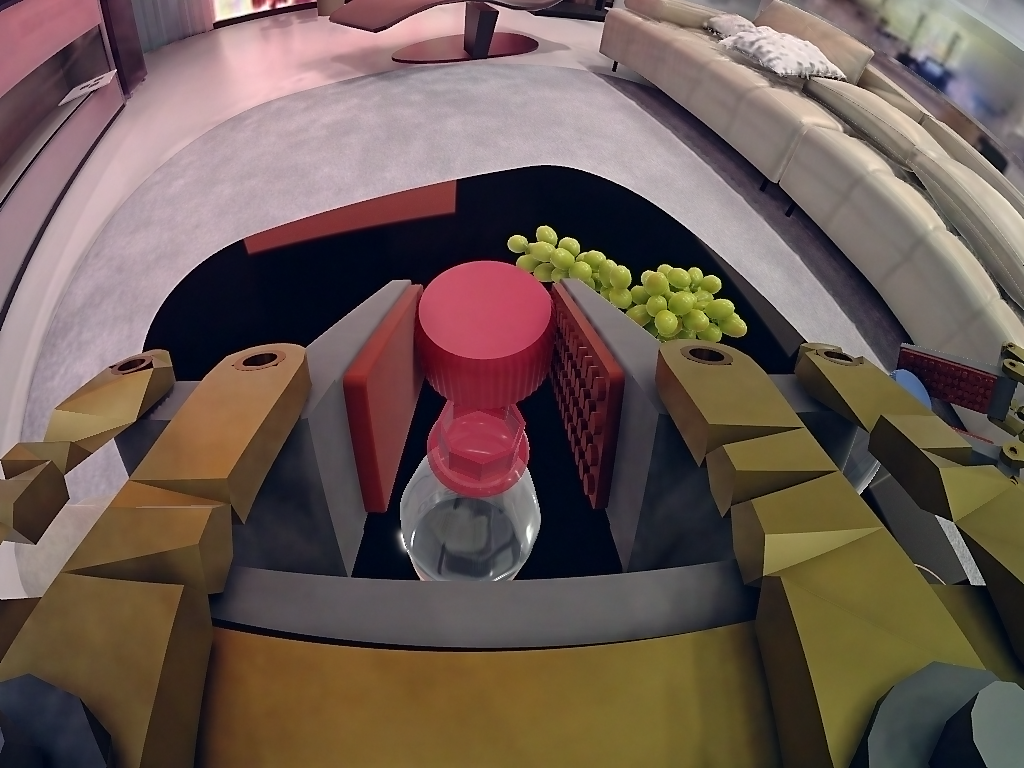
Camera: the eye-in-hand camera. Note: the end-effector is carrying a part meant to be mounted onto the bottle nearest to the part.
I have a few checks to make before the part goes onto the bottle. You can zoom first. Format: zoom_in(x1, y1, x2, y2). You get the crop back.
zoom_in(340, 230, 620, 510)
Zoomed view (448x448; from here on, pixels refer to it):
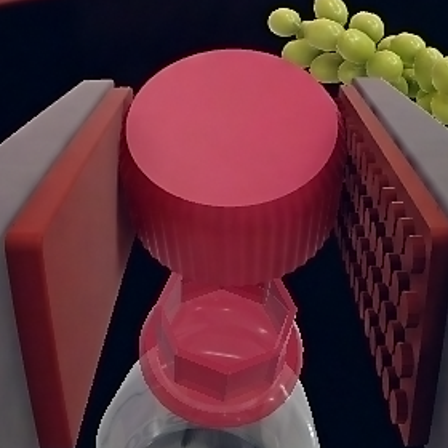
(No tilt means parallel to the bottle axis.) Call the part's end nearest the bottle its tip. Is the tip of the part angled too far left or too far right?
Too far right
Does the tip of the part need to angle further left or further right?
Further left
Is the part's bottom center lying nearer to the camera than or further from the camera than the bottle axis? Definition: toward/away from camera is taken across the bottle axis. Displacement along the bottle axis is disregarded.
further
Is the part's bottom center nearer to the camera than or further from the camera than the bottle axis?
further
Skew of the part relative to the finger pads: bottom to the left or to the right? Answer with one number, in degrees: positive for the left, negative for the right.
0
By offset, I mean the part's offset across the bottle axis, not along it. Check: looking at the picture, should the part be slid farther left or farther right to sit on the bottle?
Farther right
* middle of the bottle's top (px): (226, 308)
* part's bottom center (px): (233, 195)
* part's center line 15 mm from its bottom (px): (231, 125)
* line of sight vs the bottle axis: 29°
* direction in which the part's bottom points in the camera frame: [-0.03, 0.54, 0.84]
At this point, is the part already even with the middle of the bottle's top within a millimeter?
no
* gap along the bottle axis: 29.0 mm
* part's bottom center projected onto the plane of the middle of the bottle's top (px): (222, 295)
